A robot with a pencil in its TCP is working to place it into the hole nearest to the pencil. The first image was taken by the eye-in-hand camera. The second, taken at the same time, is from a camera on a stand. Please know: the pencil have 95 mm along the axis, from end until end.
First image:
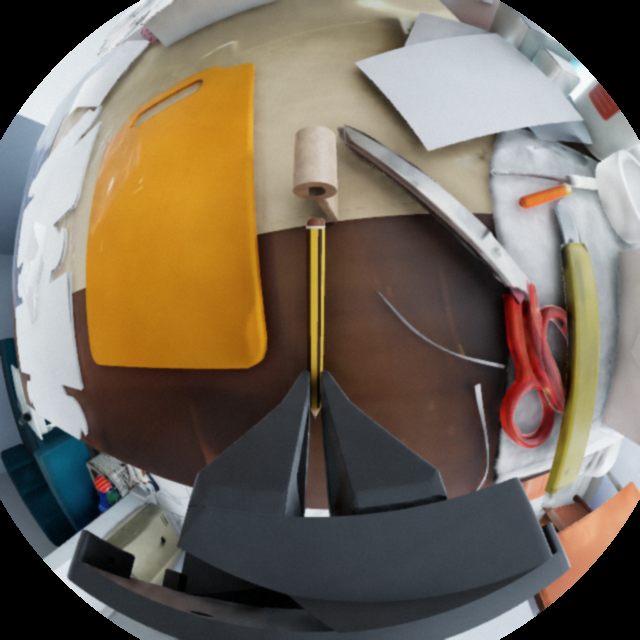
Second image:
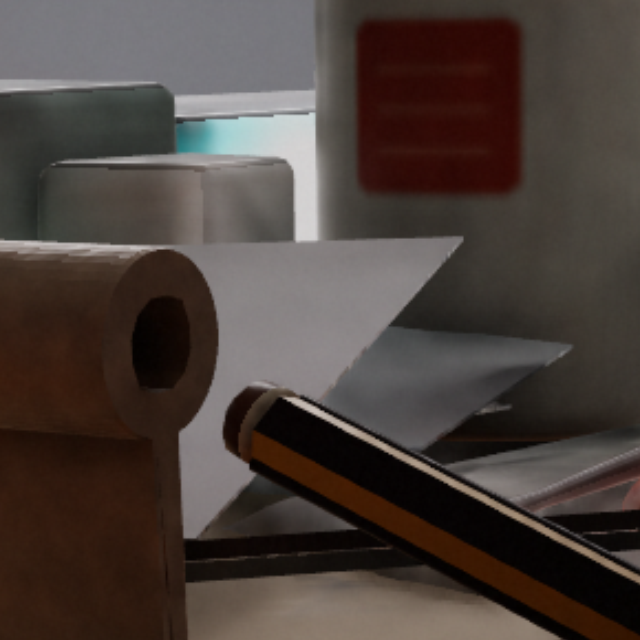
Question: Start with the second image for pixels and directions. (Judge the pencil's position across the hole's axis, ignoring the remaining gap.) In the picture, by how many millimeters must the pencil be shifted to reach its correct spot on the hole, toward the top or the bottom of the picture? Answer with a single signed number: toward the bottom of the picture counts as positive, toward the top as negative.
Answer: -5.0 mm
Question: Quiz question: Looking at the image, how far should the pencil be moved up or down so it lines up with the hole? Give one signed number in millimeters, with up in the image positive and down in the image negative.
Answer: +5.0 mm
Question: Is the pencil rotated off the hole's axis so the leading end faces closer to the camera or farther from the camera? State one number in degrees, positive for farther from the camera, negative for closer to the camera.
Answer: 1.4
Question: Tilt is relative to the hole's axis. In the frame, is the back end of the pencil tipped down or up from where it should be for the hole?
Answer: down
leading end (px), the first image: x=315, y=217
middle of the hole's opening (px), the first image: x=314, y=191
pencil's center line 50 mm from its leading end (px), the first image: x=315, y=342
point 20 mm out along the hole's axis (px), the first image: x=314, y=245
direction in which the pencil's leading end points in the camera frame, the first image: [0.01, -0.92, -0.39]
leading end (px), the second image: x=241, y=412
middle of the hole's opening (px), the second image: x=161, y=344
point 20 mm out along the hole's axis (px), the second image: x=367, y=357
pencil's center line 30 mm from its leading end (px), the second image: x=534, y=568
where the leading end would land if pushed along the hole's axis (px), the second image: x=157, y=406
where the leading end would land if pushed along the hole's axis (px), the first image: x=315, y=197
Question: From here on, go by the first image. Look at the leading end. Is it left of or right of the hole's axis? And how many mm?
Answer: right, 0.3 mm
